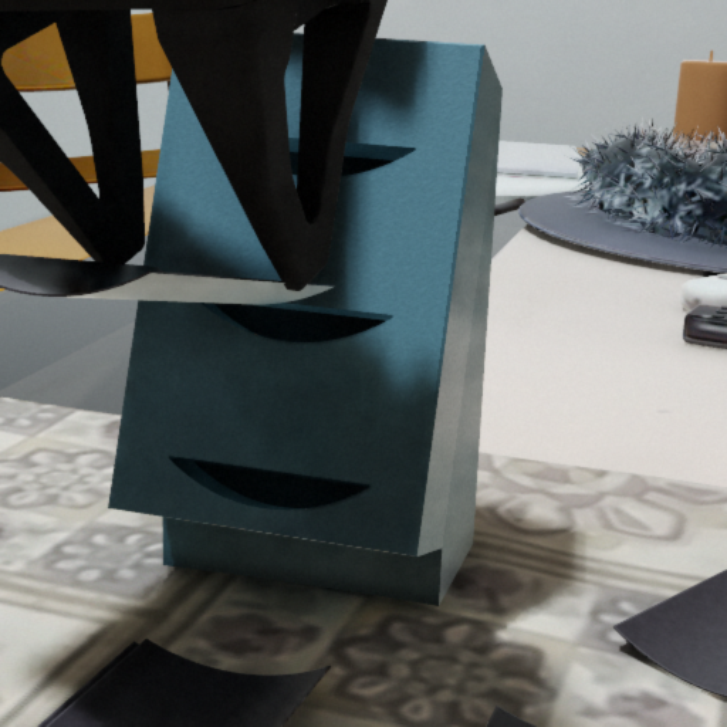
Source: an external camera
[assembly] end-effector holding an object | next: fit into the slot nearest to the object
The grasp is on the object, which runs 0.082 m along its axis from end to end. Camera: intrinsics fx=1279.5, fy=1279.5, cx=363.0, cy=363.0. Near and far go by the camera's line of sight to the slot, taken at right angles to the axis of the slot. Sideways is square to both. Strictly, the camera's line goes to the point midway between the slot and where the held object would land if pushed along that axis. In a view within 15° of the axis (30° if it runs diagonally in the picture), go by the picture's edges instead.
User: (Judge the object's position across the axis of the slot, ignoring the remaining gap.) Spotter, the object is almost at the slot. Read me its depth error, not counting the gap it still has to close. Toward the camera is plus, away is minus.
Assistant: -13 mm

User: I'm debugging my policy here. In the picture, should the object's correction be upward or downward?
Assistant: Downward

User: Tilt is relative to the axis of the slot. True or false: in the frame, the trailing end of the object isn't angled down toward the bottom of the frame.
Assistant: False

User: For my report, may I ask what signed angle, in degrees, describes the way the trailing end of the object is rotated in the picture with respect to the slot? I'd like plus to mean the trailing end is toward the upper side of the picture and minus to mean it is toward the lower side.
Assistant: -10°

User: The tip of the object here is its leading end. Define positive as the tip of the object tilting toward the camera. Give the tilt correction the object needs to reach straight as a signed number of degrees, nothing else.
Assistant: -7

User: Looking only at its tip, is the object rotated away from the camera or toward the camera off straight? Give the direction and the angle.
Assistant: Toward the camera, 7°
